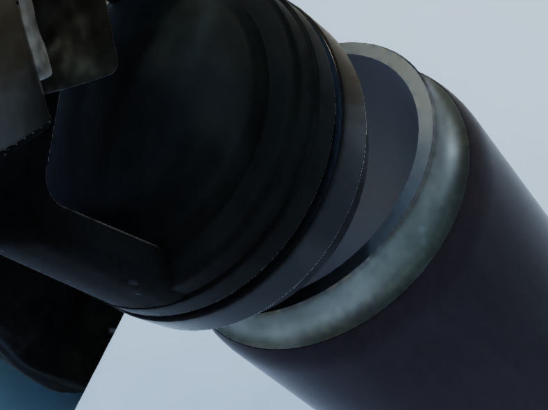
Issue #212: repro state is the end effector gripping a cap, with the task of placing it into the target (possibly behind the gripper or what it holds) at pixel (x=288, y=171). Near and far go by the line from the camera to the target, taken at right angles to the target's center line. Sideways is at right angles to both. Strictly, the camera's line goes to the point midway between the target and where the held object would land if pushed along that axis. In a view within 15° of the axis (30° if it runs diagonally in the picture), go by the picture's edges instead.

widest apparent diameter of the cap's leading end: 298 px
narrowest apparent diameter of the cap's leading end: 225 px
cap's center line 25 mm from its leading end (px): (170, 139)
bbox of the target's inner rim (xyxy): [173, 53, 417, 300]
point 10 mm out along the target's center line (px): (265, 149)
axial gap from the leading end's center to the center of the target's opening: 13 mm
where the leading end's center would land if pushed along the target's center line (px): (267, 205)
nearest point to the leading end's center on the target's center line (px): (257, 141)
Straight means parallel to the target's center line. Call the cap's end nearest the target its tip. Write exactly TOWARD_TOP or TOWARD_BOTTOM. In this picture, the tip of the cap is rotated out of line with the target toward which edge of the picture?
TOWARD_TOP
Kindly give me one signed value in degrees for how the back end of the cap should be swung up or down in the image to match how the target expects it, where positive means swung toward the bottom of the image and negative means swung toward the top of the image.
-8°
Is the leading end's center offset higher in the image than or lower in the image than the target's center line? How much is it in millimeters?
9 mm lower
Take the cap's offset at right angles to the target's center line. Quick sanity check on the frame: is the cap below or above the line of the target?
Below
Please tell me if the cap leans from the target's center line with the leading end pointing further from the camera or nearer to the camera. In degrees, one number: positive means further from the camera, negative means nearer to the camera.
+11
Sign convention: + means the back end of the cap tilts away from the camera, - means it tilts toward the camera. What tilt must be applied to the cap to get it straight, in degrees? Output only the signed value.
+11
